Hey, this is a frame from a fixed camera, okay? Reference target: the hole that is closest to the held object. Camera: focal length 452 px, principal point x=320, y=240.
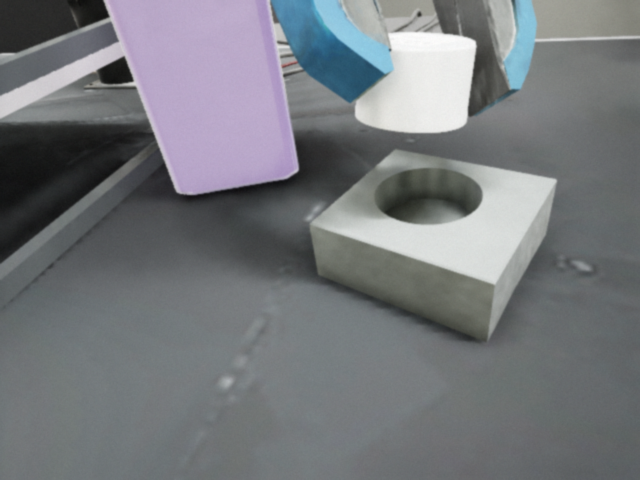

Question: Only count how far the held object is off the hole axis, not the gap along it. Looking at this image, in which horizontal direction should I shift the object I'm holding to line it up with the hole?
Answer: To the right.

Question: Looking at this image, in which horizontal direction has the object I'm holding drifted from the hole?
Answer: To the left.

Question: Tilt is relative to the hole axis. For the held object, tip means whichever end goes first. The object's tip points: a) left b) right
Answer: a

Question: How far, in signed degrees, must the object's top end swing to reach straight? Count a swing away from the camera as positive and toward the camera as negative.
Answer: -7°

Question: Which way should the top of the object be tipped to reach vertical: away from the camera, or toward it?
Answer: toward

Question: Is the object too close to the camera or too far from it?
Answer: Too far
